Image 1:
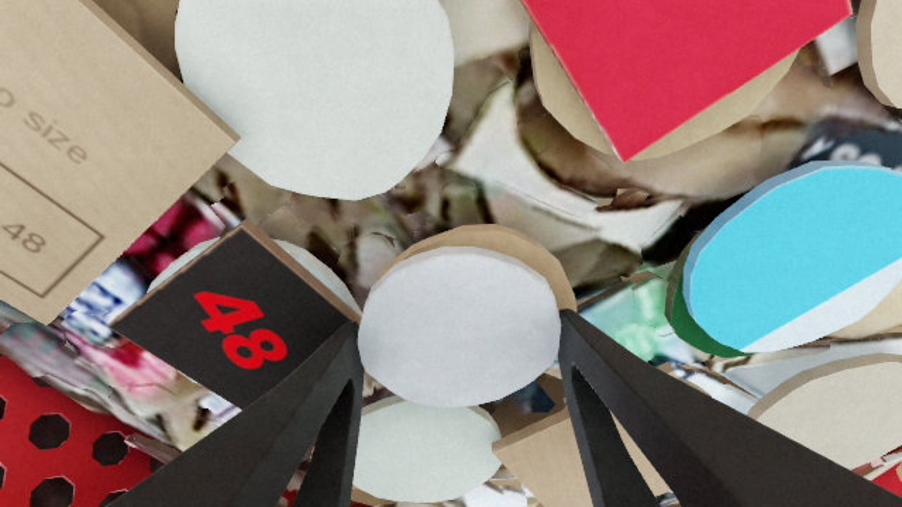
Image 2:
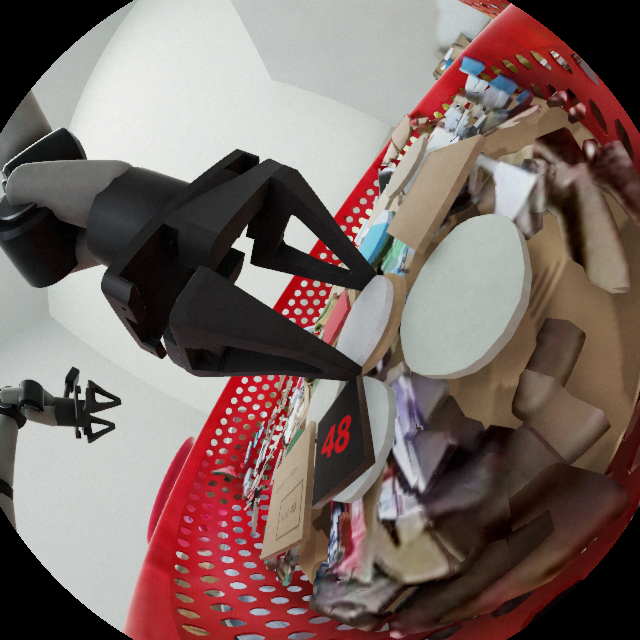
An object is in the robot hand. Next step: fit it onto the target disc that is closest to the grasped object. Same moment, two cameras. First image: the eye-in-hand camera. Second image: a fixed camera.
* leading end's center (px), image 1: (459, 332)
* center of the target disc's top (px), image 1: (471, 324)
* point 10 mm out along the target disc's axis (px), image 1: (474, 350)
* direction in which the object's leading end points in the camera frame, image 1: [-0.05, -0.52, 0.85]
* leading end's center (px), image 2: (365, 324)
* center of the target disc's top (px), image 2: (369, 321)
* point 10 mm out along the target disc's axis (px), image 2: (352, 313)
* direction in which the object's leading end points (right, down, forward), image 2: [0.90, 0.41, 0.15]
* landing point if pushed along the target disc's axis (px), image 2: (368, 326)
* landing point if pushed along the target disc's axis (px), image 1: (459, 327)
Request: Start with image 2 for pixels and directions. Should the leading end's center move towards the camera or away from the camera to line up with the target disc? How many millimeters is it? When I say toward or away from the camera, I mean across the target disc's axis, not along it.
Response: away, 2.5 mm
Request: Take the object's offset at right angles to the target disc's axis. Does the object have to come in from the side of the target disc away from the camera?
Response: No
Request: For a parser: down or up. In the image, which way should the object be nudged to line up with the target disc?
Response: up
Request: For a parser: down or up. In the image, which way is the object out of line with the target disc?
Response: down
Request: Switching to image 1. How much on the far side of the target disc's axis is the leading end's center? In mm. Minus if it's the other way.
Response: 0.5
